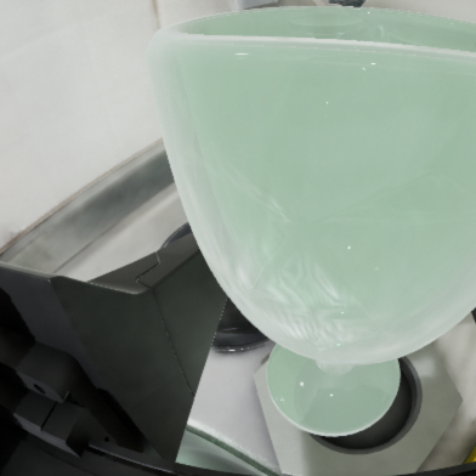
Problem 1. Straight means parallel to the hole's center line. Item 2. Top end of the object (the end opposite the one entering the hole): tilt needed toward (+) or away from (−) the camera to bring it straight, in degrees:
5.3°
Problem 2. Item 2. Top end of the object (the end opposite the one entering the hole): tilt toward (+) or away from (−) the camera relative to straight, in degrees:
-5.3°
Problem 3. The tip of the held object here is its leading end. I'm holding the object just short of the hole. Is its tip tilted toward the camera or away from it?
Toward the camera.
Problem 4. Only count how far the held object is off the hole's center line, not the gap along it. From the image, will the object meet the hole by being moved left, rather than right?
No
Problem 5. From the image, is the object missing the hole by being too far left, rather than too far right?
Yes
